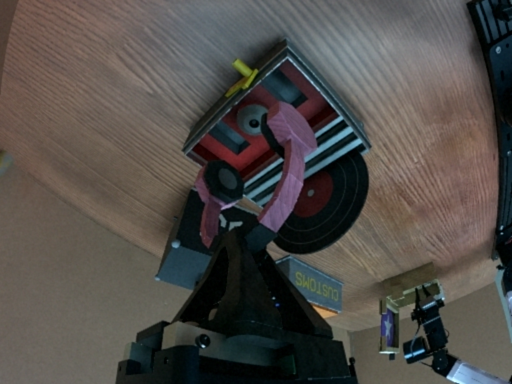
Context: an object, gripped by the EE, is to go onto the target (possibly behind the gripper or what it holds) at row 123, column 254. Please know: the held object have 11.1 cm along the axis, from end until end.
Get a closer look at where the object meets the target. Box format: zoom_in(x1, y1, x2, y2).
zoom_in(190, 70, 350, 230)
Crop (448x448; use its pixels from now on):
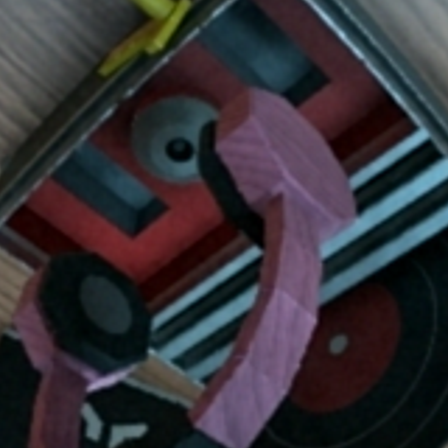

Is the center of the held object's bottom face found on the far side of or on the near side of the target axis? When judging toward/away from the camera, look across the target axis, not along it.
far side

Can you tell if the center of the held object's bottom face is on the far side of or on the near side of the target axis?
far side

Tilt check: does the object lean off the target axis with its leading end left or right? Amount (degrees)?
0 degrees

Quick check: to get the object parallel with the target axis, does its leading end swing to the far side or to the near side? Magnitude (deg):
0 degrees

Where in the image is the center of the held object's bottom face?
(177, 211)

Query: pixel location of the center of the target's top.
(179, 150)

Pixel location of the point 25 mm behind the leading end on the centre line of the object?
(170, 260)

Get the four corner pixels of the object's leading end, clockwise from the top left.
(56, 276), (278, 91), (324, 137), (100, 307)

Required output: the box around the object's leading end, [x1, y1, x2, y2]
[56, 91, 324, 307]

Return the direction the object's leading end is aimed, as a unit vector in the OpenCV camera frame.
[0.08, -0.73, 0.68]

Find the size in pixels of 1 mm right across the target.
2.7

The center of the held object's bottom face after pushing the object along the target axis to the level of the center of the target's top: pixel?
(184, 161)

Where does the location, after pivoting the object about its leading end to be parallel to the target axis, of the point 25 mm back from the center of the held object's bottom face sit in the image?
(171, 259)
